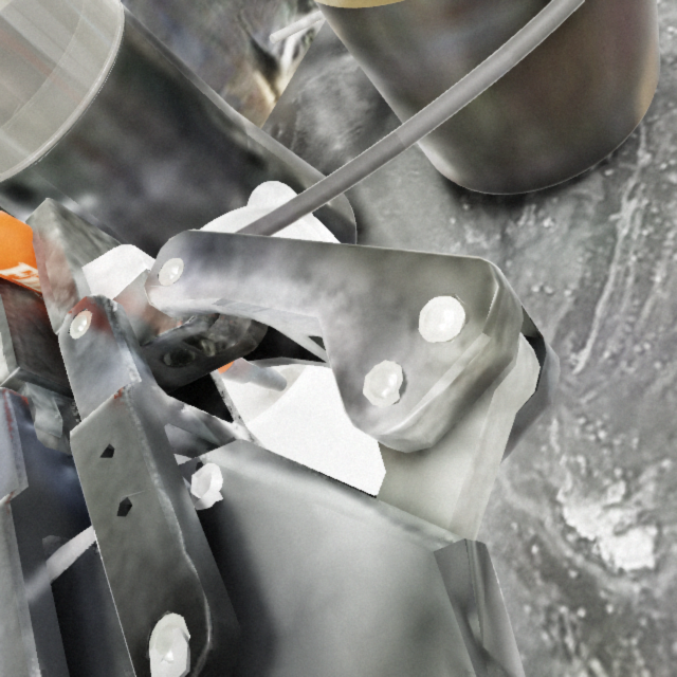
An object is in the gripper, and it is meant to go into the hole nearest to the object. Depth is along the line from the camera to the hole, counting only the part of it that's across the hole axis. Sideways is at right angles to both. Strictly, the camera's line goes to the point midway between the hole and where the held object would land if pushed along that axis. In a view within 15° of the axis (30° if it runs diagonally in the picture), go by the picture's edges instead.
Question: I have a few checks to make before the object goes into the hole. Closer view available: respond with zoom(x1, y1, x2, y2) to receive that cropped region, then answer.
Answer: zoom(210, 320, 340, 450)
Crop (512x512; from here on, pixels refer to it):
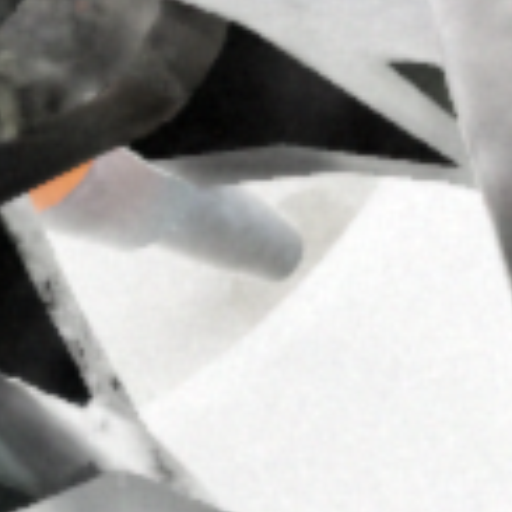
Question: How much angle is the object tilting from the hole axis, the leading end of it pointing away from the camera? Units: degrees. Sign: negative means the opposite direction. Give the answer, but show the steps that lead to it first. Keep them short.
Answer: If it were straight, the object would be seen about 40° from end-on
It's seen about 36° from end-on
Its tail end leans 40 - 36 = 4° nearer to the camera, so its leading end points further from the camera
Answer: +4
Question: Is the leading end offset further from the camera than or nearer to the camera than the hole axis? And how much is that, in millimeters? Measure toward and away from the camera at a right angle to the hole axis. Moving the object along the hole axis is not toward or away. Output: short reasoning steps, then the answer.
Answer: Leading end at [292, 259], hole at [301, 267]
Gap along the axis ≈ 1.2 mm
Pushed straight in, it lands at [300, 264]
Its miss has a component of 2.3 px further from the camera
Scale that way ≈ 9.03 px/mm
Offset = 2.3 / 9.03 = 0.3 mm
Answer: Further, 0.3 mm
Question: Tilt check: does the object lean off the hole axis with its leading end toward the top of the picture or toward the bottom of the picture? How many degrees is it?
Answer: Up, 3°
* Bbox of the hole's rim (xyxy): [230, 187, 373, 348]
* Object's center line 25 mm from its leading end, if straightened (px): [113, 147]
